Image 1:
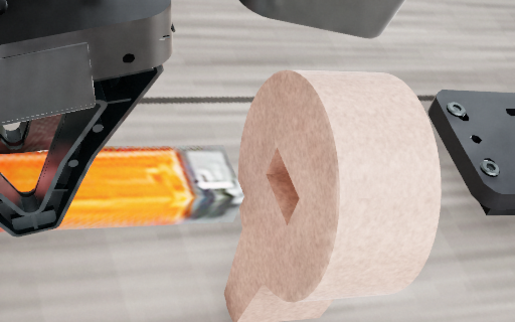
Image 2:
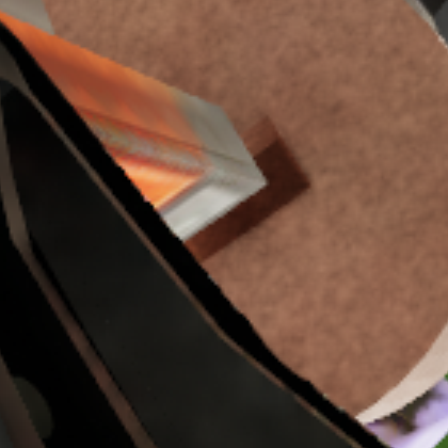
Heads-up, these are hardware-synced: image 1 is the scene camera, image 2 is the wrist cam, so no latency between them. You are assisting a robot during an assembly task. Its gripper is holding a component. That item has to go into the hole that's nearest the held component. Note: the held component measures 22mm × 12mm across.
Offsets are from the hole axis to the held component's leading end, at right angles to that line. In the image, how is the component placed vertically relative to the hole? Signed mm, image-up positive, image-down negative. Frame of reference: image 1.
+1 mm
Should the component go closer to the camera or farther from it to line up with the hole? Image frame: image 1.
Farther
